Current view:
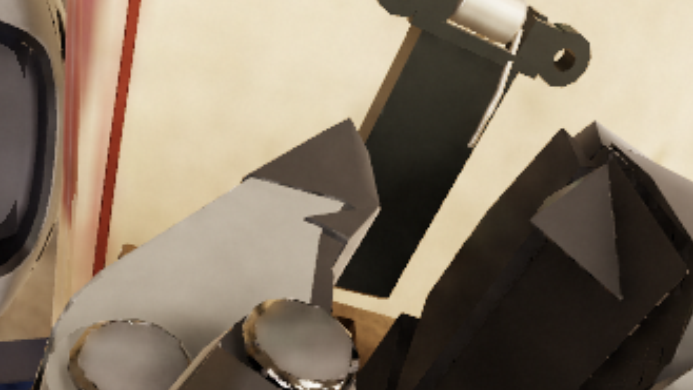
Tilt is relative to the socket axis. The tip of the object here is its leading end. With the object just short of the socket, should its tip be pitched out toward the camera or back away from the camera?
Back away from the camera

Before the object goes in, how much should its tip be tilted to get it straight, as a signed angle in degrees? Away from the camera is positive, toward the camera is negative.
+5°

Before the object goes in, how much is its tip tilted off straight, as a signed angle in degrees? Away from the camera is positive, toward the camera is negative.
-5°

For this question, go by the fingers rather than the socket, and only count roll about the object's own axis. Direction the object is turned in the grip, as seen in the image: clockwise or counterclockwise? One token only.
counterclockwise

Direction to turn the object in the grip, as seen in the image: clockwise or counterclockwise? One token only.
clockwise

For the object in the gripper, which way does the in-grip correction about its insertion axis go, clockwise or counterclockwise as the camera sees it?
clockwise

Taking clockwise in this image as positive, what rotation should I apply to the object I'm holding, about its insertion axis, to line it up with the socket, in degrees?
+5°
